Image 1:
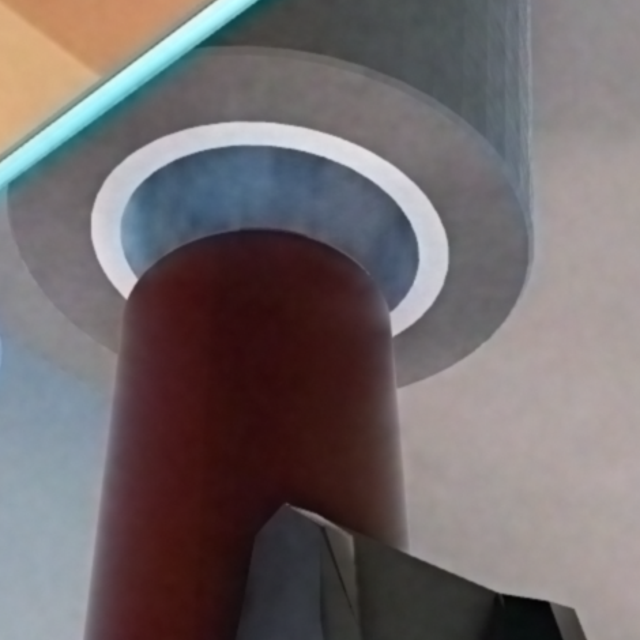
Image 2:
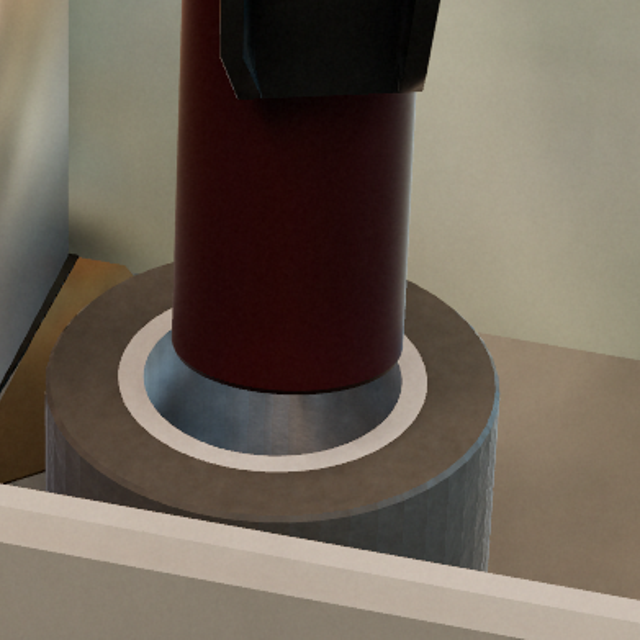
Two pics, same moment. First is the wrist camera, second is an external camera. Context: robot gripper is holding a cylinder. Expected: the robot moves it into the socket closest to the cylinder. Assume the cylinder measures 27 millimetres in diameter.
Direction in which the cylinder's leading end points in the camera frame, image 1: [-0.04, -0.65, 0.76]
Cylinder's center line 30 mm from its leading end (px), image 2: [296, 108]
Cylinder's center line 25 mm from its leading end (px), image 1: [254, 522]
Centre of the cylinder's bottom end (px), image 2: [287, 347]
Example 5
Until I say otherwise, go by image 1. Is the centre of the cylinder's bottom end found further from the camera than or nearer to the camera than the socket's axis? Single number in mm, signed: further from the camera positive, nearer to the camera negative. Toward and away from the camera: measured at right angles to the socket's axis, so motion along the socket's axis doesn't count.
4
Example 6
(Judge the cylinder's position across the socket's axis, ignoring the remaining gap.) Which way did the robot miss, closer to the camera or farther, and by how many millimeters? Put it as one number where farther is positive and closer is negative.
+4 mm
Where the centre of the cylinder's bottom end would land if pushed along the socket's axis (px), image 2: [285, 395]
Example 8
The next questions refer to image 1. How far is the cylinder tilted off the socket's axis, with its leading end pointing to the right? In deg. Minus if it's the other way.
-5
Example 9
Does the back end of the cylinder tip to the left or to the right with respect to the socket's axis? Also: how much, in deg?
Right, 5°
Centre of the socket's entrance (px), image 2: [272, 377]
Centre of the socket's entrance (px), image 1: [269, 252]
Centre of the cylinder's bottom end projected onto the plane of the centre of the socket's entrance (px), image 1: [264, 275]
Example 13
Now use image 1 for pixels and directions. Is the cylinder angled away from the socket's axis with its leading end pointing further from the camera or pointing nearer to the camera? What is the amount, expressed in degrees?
Further, 10°
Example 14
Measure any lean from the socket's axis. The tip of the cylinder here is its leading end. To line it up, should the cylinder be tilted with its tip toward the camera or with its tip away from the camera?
Tilt it 10° with its tip toward the camera.
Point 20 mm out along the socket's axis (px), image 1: [246, 413]
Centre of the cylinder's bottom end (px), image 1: [257, 328]
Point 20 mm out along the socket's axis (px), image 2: [277, 237]
